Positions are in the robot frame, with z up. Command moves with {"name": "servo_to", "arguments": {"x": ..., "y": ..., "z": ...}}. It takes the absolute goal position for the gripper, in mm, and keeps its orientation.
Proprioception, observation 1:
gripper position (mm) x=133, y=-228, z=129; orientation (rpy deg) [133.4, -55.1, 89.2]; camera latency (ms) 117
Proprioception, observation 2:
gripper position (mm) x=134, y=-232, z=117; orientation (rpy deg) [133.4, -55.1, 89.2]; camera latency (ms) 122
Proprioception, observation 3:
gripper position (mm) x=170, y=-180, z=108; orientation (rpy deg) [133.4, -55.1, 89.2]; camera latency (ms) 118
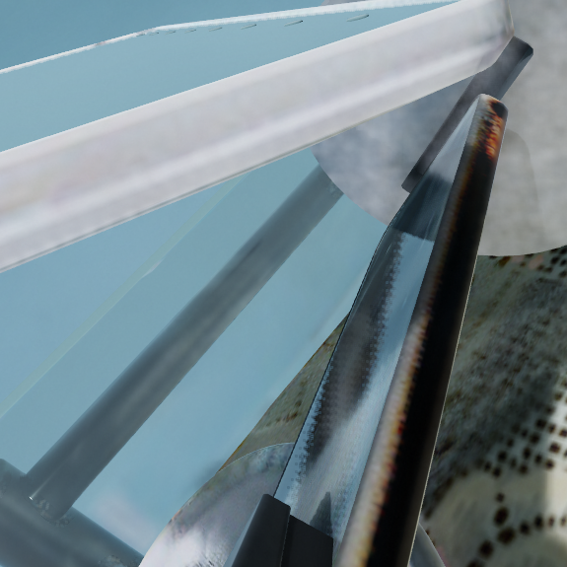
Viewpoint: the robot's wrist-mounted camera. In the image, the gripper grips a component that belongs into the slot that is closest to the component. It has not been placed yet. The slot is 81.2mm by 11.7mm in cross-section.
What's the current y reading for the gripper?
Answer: -180
